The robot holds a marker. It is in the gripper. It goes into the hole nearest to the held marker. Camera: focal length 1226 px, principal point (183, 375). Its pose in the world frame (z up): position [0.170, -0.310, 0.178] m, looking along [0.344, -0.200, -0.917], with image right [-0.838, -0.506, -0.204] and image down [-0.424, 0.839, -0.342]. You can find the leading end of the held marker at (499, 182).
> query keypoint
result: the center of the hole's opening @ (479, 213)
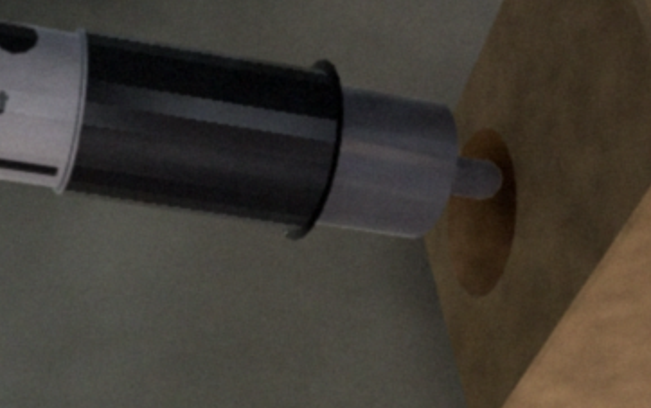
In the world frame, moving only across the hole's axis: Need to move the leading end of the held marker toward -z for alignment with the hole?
Yes
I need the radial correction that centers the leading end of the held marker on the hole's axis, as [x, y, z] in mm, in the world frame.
[4.6, 0.5, -10.5]
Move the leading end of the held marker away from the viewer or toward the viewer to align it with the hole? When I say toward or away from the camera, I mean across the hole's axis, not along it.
Away
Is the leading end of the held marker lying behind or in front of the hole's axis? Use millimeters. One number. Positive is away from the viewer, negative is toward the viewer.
-10.8
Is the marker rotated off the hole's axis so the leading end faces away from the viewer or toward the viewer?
Away
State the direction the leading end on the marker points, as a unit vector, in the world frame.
[-0.75, -0.45, -0.48]
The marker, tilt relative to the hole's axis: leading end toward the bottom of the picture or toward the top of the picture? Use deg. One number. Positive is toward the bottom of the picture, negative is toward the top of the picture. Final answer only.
7
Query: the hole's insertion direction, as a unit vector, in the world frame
[-0.77, -0.53, -0.36]
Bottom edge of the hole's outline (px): (474, 297)
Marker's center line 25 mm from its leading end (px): (297, 149)
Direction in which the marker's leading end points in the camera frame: [0.96, 0.10, 0.27]
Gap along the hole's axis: 2.5 mm
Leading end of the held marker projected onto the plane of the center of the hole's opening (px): (519, 183)
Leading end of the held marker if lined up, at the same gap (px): (460, 213)
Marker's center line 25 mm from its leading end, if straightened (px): (289, 176)
